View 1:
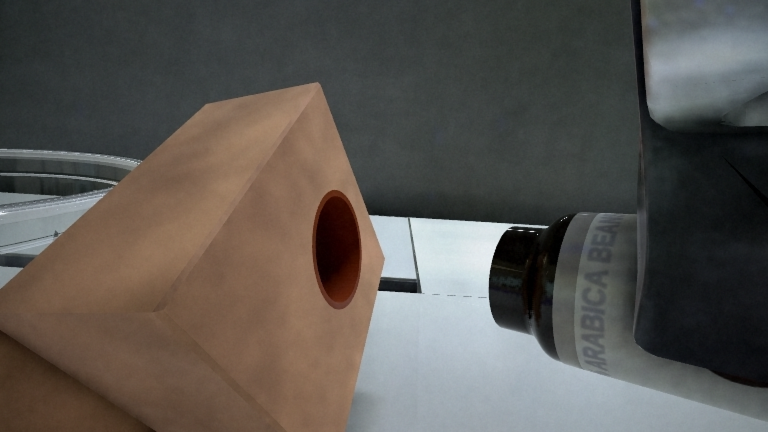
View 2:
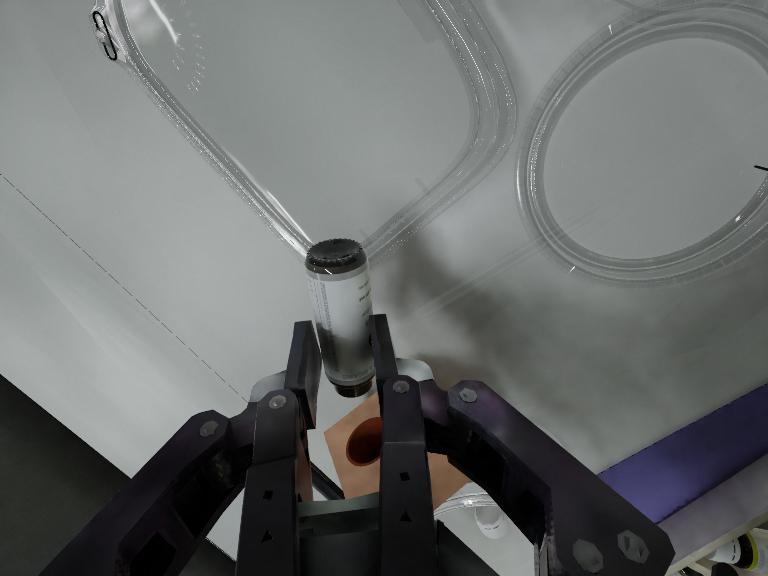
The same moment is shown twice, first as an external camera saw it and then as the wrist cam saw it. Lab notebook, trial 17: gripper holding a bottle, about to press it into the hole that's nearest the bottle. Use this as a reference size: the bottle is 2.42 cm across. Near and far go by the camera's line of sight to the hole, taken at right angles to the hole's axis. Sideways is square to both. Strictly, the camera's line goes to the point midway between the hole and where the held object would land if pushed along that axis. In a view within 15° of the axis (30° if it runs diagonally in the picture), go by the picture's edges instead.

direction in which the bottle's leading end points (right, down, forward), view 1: [-0.75, -0.05, 0.66]
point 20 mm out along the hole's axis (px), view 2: (349, 417)
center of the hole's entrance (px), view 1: (340, 248)
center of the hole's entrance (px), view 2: (368, 440)
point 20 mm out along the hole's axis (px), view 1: (423, 244)

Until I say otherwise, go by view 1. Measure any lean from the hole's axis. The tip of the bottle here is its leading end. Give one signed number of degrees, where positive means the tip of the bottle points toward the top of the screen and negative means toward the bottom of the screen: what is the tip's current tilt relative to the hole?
9

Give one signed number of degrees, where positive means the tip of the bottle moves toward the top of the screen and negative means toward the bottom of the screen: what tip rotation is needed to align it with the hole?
-9

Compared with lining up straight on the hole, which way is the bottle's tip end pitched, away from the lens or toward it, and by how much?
Away from the lens, 23°

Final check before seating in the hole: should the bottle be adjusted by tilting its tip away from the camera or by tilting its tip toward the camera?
It should be adjusted by tilting its tip 23° toward the camera.
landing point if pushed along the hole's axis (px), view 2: (390, 429)
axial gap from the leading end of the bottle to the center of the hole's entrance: 38 mm

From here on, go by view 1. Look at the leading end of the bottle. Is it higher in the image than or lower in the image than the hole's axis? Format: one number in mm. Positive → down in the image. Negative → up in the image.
7
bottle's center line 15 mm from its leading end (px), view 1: (606, 292)
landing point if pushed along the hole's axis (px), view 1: (319, 282)
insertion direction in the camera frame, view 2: [0.47, 0.75, 0.46]
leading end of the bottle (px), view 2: (353, 382)
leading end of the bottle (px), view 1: (511, 276)

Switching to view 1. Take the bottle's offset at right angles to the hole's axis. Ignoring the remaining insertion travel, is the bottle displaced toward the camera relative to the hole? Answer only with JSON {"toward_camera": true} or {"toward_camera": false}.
{"toward_camera": true}

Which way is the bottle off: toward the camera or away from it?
Toward the camera, 11 mm.
